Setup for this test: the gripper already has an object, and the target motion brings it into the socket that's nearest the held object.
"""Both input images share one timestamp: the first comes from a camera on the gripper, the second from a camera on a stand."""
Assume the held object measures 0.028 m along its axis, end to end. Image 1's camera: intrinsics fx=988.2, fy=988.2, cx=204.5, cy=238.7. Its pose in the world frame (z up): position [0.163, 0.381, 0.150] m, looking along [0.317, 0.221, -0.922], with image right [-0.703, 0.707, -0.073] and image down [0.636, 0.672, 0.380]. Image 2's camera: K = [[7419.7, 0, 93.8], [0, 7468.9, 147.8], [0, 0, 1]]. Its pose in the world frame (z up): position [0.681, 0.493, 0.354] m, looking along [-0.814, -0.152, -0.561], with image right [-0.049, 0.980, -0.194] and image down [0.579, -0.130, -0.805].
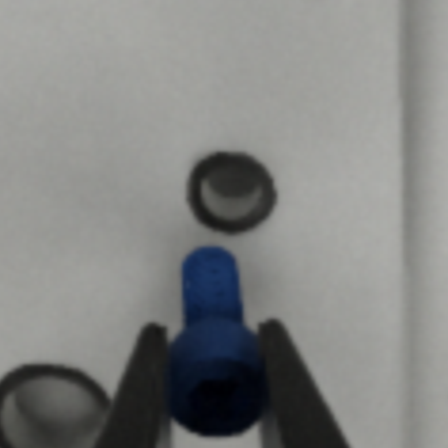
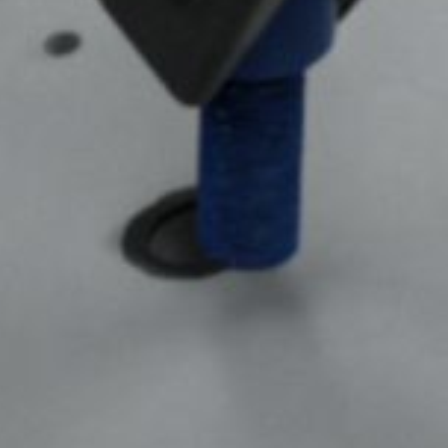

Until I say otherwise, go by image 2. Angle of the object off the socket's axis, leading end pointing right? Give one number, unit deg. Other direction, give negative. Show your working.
Leading end at [247, 240]
10 mm back along its center line: [246, 139]
If it were straight, that would be at [224, 137]
The difference has a component of 20.6 px right
At about 12.88 px/mm, that's 20.6 / 12.88 = 1.6 mm
Its back end leans asin(1.6 / 10) = 9° that way, so its leading end points left
So: -9
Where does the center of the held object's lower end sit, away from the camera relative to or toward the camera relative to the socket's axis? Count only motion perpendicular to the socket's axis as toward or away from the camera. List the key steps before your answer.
Image 2: leading end at [247, 240], socket at [201, 230]
Image 1: leading end at [209, 267], socket at [230, 193]
Let g be the gap along the axis, d the offset away from image 2's camera, and s the offset to the right in image 2
s ≈ 3.4 mm
In image 2 it looks -1.6 mm out along the axis: 0.82 g + 0.57 d = -1.6
In image 1 it looks 11.0 mm out along the axis: 0.34 g - 0.83 d + 0.44 s = 11.0
Solving: g = 4.7 mm, d = -9.5 mm
So: toward
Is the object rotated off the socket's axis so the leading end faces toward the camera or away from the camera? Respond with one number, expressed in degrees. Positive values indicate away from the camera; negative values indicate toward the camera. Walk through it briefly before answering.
Leading end at [247, 240]
10 mm back along its center line: [246, 139]
If it were straight, that would be at [224, 137]
The difference has a component of 5.6 px toward the camera
At about 7.3 px/mm, that's 5.6 / 7.3 = 0.8 mm
Its back end leans asin(0.8 / 10) = 5° that way, so its leading end points away from the camera
So: 5
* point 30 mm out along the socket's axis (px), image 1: [218, 280]
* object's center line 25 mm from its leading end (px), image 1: [213, 378]
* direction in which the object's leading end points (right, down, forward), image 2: [0.03, 0.79, 0.62]
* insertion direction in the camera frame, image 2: [0.19, 0.80, 0.56]
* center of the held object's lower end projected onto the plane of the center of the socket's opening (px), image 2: [258, 288]
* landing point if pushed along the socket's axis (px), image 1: [211, 254]
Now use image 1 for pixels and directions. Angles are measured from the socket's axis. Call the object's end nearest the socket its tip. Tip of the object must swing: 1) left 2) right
2
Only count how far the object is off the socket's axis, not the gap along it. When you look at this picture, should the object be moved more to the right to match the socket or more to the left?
right
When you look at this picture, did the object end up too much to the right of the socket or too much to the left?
left
